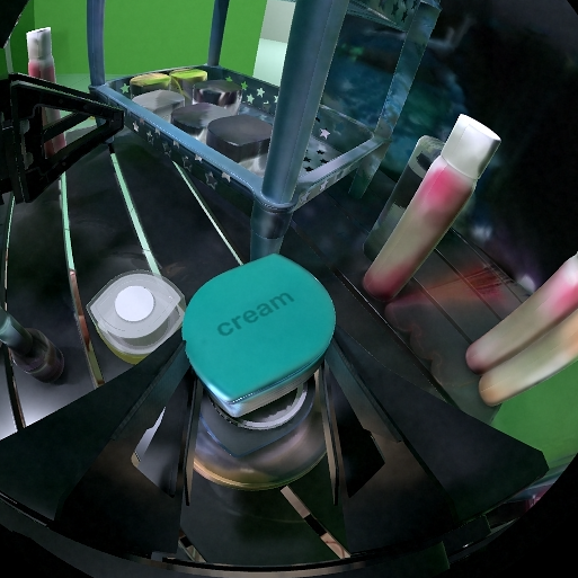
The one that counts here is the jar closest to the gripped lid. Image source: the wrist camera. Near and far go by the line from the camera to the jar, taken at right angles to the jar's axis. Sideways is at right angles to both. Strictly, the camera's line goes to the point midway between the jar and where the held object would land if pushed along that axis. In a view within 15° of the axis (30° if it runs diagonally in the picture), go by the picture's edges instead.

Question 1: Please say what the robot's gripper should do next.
Swing the gripped lid's upper end 12.9° right and 3.3° to the near side, pivoting on its leading end. Shift the gripped lid 6.1 mm right and 12.1 mm to the near side. Then push it straight on.
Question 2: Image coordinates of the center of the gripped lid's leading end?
(259, 337)
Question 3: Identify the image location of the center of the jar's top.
(259, 378)
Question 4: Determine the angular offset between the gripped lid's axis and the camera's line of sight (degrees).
31.7°
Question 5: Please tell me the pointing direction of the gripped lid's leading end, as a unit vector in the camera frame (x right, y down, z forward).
[0.00, 0.81, 0.59]
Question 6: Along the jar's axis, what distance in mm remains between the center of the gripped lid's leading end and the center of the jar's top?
6.7 mm
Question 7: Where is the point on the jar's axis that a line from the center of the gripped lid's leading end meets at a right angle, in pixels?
(262, 373)
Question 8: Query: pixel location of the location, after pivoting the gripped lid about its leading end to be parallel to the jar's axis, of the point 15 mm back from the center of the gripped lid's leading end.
(266, 318)
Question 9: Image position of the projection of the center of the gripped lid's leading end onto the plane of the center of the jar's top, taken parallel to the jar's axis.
(256, 344)
